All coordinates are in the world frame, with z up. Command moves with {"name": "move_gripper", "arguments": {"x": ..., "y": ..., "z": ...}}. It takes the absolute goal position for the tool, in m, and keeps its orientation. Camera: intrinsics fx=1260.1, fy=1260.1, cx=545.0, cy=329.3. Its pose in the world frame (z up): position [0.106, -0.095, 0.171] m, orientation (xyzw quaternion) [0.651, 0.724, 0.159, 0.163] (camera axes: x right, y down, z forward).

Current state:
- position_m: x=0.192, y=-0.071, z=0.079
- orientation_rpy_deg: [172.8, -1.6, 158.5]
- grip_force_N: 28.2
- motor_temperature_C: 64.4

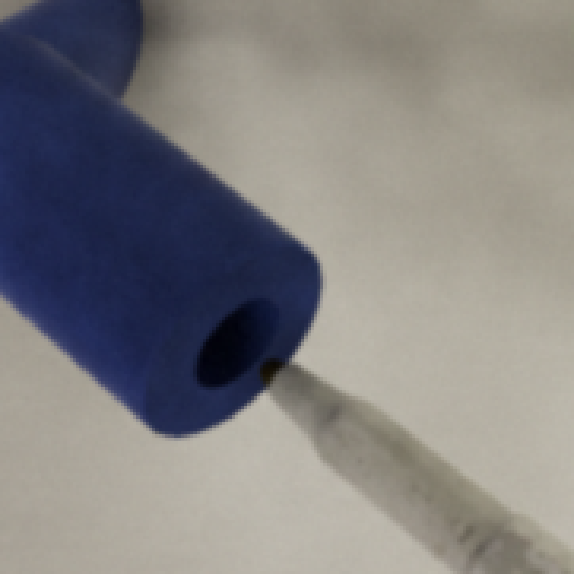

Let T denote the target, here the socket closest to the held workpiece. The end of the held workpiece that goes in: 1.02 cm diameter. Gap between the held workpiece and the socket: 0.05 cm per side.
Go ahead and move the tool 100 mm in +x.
{"name": "move_gripper", "arguments": {"x": 0.292, "y": -0.071, "z": 0.079}}

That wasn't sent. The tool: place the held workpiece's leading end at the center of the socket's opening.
{"name": "move_gripper", "arguments": {"x": 0.188, "y": -0.073, "z": 0.082}}

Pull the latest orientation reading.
[172.8, -1.6, 158.5]
